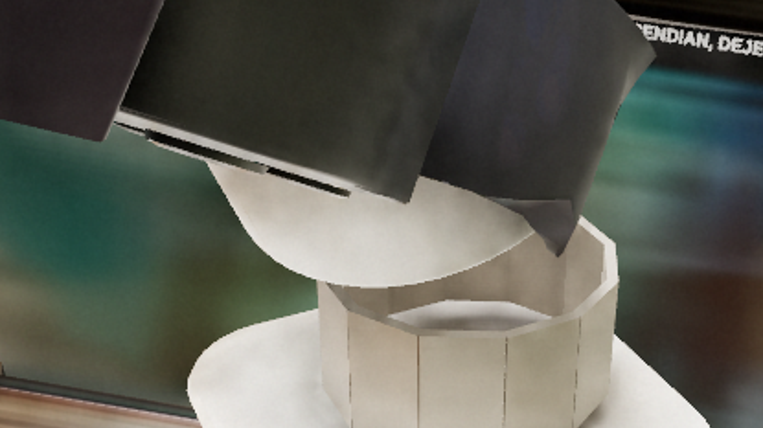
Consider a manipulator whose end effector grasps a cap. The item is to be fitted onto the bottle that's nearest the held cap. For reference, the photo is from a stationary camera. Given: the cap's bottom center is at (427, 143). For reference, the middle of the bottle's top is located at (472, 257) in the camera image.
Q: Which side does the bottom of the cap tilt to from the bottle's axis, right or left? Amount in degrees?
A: right, 17°
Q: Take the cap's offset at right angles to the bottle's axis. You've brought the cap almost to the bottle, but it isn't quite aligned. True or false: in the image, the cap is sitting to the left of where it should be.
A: True
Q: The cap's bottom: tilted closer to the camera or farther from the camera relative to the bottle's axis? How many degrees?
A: farther, 20°
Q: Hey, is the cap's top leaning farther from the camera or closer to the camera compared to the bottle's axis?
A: closer
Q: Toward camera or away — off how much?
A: 3.9 mm toward the camera.
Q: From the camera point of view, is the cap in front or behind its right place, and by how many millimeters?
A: In front, 3.9 mm
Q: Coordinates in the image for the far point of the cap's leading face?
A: (413, 30)
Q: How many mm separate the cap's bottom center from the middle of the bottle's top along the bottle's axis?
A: 17.1 mm
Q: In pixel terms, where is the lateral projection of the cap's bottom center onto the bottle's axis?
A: (475, 131)
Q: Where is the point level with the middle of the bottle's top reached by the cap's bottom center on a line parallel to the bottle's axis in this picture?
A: (427, 273)
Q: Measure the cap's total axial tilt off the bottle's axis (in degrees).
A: 26°
